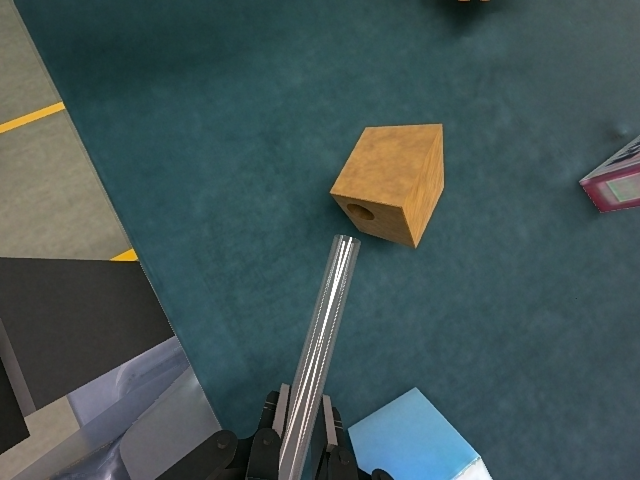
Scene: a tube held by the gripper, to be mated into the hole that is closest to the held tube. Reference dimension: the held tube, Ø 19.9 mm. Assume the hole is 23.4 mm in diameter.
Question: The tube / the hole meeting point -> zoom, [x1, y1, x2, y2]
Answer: [240, 150, 420, 330]
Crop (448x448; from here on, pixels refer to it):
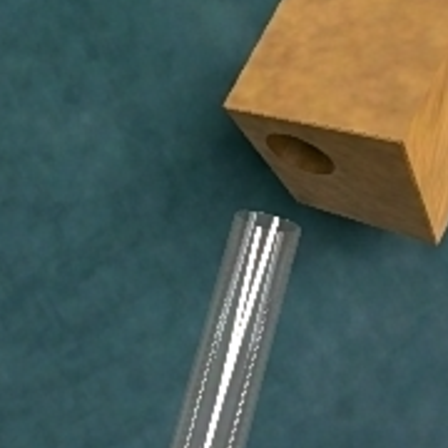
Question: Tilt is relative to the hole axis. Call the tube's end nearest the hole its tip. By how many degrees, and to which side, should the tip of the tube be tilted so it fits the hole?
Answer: 12° to the right
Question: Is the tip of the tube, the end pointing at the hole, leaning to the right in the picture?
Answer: No
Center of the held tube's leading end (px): (267, 221)
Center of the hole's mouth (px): (299, 154)
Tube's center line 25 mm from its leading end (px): (245, 304)
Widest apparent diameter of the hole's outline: 77 px
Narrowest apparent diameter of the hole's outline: 27 px
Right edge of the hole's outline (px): (334, 171)
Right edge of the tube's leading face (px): (300, 230)
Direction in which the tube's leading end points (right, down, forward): [0.28, -0.94, 0.18]
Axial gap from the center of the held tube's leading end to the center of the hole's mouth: 23.8 mm
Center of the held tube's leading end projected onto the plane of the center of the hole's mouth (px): (303, 153)
